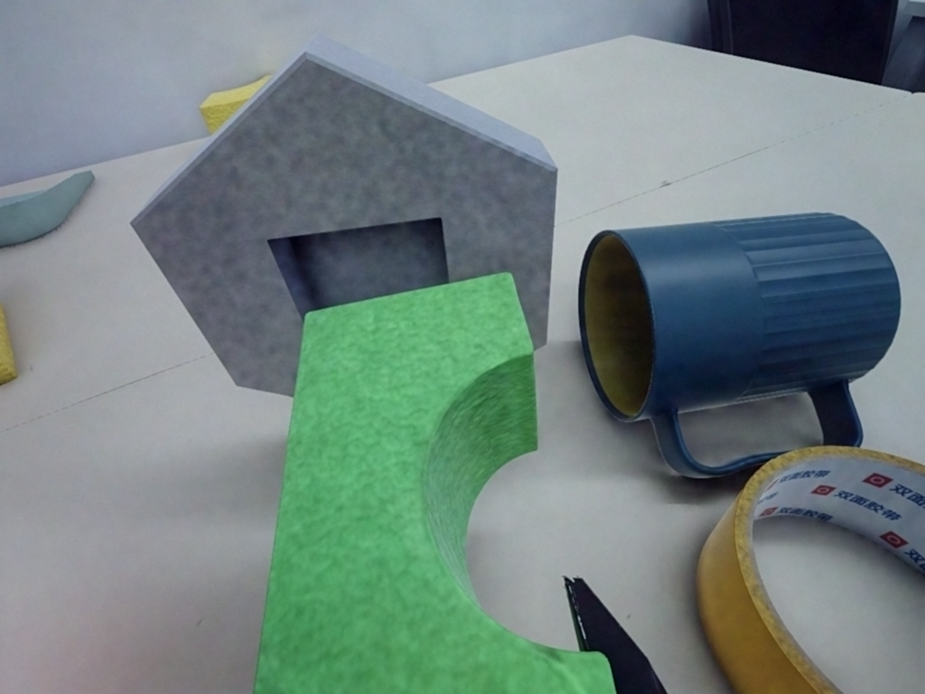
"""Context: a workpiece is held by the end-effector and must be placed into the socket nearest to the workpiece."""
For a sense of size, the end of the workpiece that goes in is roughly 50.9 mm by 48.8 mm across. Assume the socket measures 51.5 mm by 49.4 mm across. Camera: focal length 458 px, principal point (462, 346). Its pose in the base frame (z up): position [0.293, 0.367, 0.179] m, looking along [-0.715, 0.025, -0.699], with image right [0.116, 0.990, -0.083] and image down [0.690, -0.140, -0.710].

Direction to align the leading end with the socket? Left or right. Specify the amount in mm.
Left, 16.7 mm
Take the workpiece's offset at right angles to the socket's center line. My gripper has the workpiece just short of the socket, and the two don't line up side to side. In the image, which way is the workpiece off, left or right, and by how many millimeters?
Right, 16.7 mm
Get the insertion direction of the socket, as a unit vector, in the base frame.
[-1.00, 0.01, 0.00]
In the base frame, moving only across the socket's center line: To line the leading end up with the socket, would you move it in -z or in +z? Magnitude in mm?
-z, 1.7 mm
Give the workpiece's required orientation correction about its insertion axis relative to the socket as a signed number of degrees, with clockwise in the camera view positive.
6°
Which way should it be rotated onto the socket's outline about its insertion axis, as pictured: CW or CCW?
CW
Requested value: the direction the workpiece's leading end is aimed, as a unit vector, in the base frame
[-0.99, 0.02, 0.14]
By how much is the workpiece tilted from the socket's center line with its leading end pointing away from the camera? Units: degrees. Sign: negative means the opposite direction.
-8
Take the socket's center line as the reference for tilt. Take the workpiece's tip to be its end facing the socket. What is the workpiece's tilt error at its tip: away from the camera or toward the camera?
The tip is off by 8° toward the camera.
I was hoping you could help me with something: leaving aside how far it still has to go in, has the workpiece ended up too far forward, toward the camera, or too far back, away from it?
forward
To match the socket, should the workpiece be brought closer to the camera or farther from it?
Farther
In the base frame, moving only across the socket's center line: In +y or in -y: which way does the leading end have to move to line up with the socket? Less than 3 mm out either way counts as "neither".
-y
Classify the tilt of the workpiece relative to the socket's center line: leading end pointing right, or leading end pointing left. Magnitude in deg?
Left, 1°
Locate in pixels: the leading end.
(429, 350)
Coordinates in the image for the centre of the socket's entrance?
(372, 294)
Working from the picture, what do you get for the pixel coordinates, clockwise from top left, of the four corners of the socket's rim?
(266, 239), (441, 216), (456, 338), (317, 357)
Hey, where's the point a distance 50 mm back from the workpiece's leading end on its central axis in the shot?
(443, 536)
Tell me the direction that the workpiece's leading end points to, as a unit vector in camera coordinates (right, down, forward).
[-0.11, -0.78, 0.61]
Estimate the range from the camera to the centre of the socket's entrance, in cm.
15.5 cm
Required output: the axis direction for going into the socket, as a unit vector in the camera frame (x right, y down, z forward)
[-0.11, -0.69, 0.71]
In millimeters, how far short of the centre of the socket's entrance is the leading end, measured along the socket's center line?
31.6 mm
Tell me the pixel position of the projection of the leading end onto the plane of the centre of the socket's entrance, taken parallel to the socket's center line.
(423, 283)
